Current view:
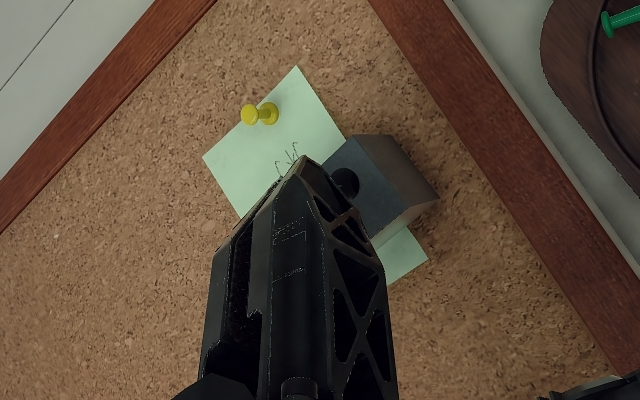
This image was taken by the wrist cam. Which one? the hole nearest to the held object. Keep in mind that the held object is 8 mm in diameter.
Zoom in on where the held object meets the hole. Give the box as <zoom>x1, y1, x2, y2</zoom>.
<zoom>290, 140, 390, 240</zoom>
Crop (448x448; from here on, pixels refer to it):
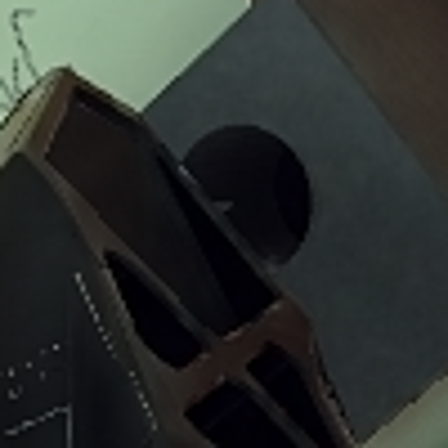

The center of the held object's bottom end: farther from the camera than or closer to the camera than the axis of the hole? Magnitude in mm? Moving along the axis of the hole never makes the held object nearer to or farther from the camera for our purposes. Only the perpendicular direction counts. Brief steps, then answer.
Leading end at (232,204), hole at (241,202)
Gap along the axis ≈ 1.0 mm
Pushed straight in, it lands at (239,203)
Its miss has a component of 2.4 px farther from the camera
Scale that way ≈ 14.52 px/mm
Offset = 2.4 / 14.52 = 0.2 mm
Answer: 0.2 mm farther

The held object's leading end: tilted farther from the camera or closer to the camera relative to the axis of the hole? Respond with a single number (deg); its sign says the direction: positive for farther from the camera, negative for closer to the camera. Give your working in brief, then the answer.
Leading end at (232,204)
10 mm back along its center line: (139,227)
If it were straight, that would be at (153,216)
The difference has a component of 16.8 px farther from the camera
At about 15.06 px/mm, that's 16.8 / 15.06 = 1.1 mm
Its rear end leans asin(1.1 / 10) = 6° that way, so its leading end points closer to the camera
Answer: -6

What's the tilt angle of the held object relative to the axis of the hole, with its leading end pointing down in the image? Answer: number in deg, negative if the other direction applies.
-3
